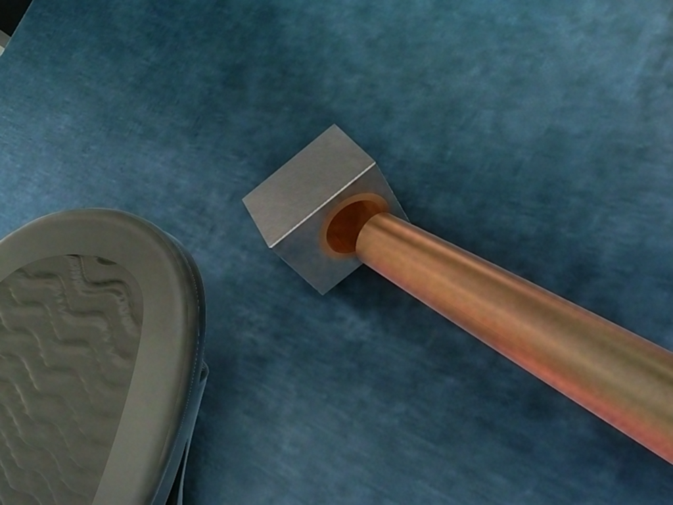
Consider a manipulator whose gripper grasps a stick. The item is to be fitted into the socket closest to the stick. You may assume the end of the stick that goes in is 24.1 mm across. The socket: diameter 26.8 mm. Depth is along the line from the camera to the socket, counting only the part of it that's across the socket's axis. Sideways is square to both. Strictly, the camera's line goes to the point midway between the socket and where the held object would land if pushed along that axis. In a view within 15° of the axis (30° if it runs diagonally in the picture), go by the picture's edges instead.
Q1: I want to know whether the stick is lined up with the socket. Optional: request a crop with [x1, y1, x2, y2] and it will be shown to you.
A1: [230, 130, 550, 450]
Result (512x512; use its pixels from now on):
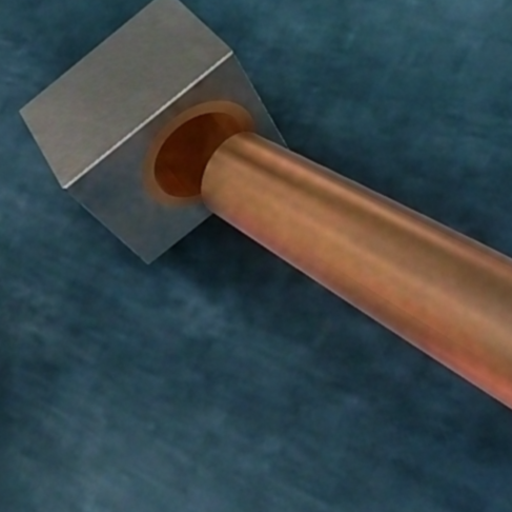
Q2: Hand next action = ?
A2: Tilt the stick's back end 16° left, pivoting on its leading end. Move the stick 4 mm left and 7 mm toward the camera. Then slide it straight in.
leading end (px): (232, 172)
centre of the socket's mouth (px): (200, 156)
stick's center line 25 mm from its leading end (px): (305, 213)
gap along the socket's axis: 5 mm
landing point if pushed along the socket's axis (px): (222, 161)
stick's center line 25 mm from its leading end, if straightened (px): (284, 233)
